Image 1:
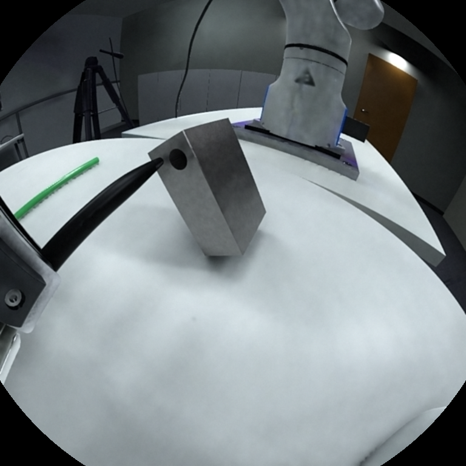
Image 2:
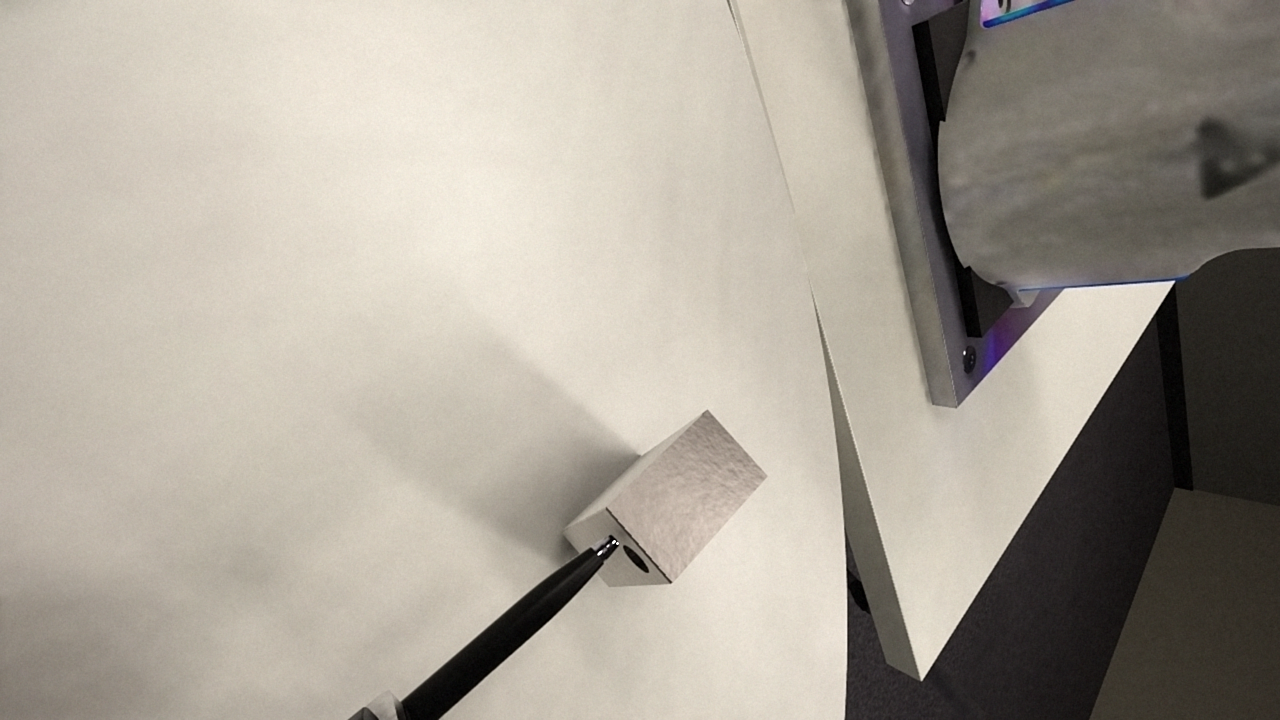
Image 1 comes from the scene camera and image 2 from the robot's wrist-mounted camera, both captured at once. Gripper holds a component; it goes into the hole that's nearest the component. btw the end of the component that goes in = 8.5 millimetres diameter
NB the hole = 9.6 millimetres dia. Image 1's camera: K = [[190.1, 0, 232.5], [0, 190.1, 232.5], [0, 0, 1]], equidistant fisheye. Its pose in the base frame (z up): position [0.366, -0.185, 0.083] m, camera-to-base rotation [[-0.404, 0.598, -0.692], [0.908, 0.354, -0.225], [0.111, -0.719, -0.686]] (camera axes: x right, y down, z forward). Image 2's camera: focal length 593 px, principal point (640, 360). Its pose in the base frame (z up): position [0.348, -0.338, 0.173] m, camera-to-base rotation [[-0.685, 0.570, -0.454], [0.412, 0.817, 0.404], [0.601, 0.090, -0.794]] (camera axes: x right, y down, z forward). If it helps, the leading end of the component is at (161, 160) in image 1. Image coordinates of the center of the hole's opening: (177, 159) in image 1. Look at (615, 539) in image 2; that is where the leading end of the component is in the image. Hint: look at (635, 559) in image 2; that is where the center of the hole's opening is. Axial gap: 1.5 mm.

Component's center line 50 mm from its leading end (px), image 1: (66, 240)
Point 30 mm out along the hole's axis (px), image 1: (120, 193)
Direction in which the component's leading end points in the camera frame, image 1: [0.42, -0.67, 0.61]
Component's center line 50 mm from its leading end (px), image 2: (447, 686)
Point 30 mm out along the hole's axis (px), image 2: (549, 649)
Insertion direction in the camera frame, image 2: [0.68, -0.57, 0.45]
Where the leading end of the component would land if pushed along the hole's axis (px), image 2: (619, 535)
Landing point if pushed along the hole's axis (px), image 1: (163, 159)

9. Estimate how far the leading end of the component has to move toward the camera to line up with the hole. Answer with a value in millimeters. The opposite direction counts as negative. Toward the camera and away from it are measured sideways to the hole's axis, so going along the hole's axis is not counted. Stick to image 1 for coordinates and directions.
7.8

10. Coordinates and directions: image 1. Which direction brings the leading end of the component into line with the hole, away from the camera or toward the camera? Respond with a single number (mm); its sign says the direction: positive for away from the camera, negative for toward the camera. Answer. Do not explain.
-7.8

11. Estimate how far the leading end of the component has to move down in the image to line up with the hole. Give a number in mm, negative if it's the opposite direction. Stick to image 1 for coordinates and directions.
2.9

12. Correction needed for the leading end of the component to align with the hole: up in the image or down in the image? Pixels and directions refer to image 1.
Down

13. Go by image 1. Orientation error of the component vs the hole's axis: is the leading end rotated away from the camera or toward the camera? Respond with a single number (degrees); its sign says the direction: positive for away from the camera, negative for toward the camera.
-3

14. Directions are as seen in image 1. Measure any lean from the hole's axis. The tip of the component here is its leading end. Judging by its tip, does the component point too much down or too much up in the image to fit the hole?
up

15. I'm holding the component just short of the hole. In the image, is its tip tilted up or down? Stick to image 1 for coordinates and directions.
Up

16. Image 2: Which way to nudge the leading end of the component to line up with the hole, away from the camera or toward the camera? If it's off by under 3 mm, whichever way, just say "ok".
Away

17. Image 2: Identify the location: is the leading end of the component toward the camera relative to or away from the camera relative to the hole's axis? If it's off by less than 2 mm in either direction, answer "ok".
Toward
